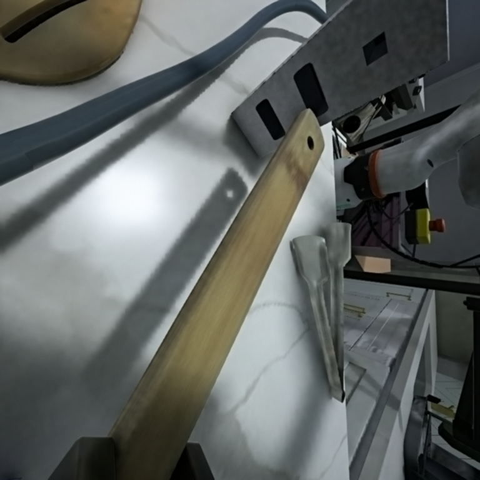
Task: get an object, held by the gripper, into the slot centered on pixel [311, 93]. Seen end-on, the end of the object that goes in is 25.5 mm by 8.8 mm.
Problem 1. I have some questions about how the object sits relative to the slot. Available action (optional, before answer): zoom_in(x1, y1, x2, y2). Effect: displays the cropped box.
zoom_in(170, 10, 420, 260)
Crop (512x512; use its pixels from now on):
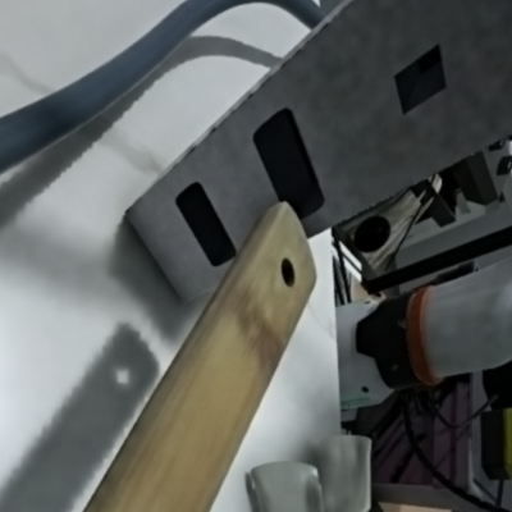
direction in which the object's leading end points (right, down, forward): [0.45, -0.79, 0.41]
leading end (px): x=292, y=240
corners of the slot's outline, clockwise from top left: x=250, y=134, x=288, y=102, x=326, y=205, x=290, y=226
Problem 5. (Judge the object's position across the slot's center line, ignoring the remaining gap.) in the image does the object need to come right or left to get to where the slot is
left
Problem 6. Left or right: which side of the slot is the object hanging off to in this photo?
right
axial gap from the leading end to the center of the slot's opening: 19.2 mm
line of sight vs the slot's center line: 24°
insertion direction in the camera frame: [0.46, -0.79, 0.41]
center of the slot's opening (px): x=289, y=170
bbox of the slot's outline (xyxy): [250, 102, 326, 226]
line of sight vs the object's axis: 29°
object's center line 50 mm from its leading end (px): x=232, y=352
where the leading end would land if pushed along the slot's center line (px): x=310, y=207
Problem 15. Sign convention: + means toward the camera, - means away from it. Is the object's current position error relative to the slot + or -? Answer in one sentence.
The error is -.
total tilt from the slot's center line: 0°
